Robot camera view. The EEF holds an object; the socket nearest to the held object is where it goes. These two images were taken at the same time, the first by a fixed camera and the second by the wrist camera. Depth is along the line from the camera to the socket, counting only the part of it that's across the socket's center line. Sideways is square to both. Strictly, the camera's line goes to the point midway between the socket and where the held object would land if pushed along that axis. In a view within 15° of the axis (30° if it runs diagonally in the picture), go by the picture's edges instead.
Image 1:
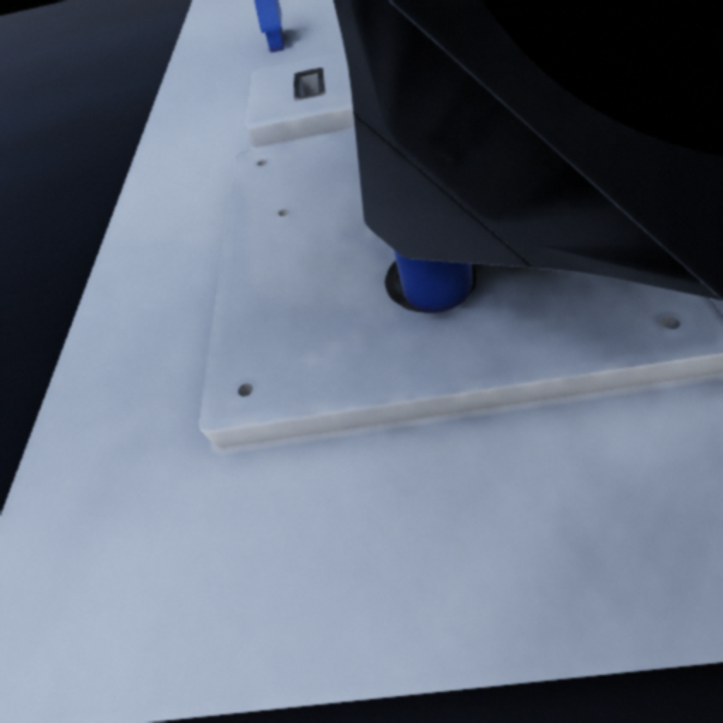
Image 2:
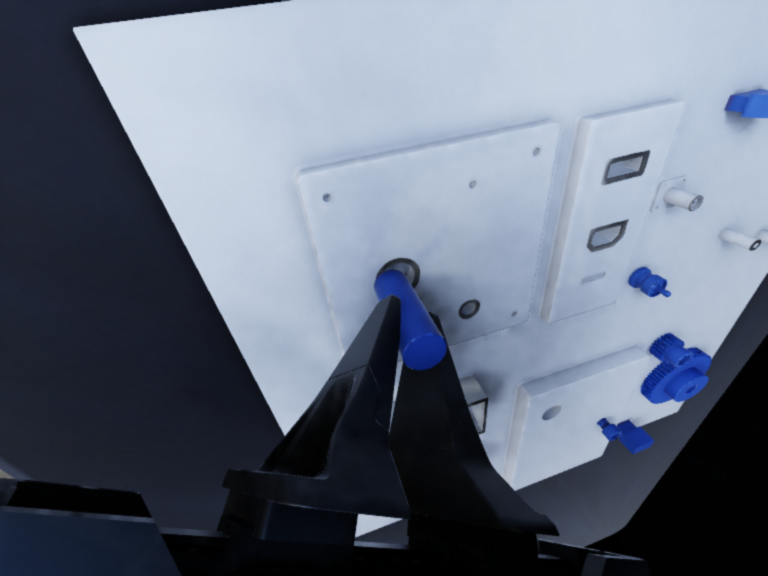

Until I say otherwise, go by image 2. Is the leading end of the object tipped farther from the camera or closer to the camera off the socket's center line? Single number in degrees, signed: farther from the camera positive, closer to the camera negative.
5
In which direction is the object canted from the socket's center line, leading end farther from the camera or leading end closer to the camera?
farther
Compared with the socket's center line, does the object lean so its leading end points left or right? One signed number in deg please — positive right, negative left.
1
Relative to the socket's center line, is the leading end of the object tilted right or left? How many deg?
right, 1°
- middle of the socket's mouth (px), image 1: (430, 278)
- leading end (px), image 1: (437, 286)
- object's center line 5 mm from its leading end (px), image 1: (435, 271)
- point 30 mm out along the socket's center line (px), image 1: (424, 165)
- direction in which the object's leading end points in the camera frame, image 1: [0.23, 0.52, 0.83]
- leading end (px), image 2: (390, 284)
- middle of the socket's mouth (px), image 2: (398, 278)
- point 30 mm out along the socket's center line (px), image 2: (421, 317)
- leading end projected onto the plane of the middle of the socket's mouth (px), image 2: (389, 282)
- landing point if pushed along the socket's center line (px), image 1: (437, 290)
